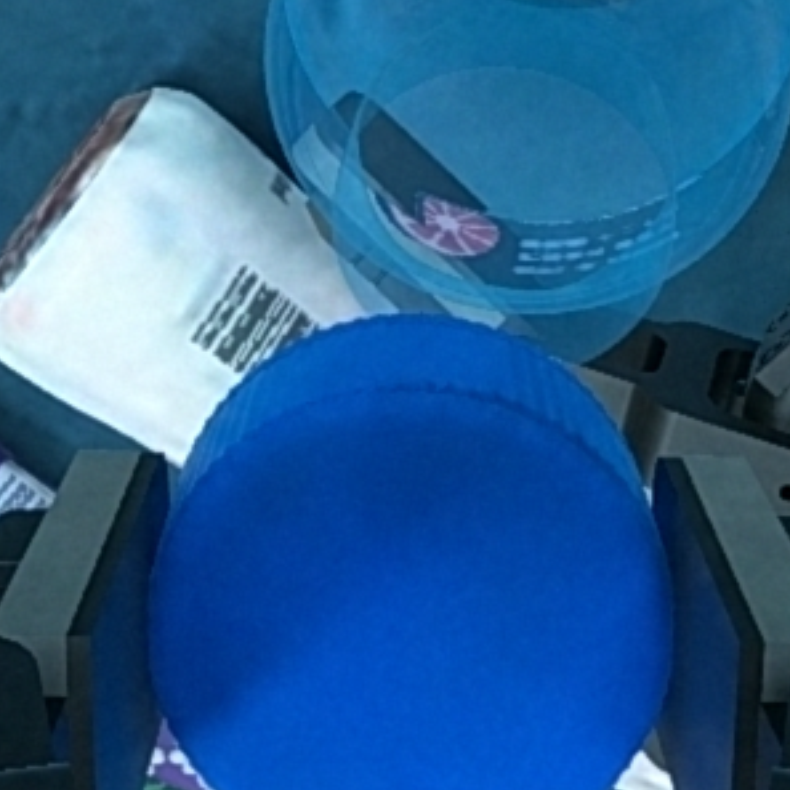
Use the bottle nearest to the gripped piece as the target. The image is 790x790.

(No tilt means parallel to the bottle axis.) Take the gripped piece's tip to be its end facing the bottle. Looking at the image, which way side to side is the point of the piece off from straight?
Left

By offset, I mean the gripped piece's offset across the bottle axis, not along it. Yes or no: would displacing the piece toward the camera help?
Yes

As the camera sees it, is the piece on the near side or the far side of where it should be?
the far side

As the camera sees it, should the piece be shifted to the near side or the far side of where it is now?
the near side

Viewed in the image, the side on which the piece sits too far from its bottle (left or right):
Left

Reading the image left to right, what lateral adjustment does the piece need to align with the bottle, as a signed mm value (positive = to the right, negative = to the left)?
+3.3 mm

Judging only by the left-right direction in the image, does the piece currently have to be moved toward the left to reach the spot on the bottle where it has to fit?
No

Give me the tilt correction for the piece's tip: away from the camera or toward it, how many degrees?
Toward the camera, 13°

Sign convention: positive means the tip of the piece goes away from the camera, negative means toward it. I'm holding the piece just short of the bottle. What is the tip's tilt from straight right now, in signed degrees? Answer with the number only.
13

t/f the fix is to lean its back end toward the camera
false
